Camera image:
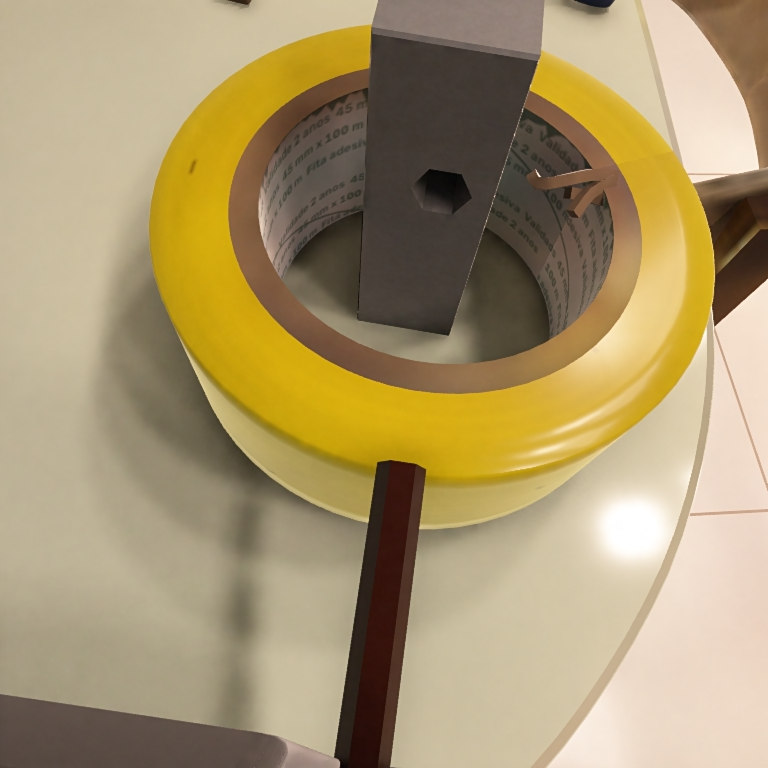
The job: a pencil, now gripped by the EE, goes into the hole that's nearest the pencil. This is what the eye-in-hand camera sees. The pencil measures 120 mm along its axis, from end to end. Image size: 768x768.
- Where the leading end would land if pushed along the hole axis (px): [442, 193]
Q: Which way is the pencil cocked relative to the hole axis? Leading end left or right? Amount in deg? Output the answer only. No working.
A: Left, 1°
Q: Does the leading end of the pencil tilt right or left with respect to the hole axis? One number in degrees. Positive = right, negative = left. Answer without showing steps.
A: -1
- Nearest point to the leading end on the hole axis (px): [400, 464]
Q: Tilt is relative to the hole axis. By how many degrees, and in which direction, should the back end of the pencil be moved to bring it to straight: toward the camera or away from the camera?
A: 8°, toward the camera
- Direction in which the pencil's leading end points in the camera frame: [0.14, -0.94, 0.30]
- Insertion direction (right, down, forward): [0.15, -0.89, 0.43]
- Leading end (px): [401, 464]
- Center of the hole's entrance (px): [441, 192]
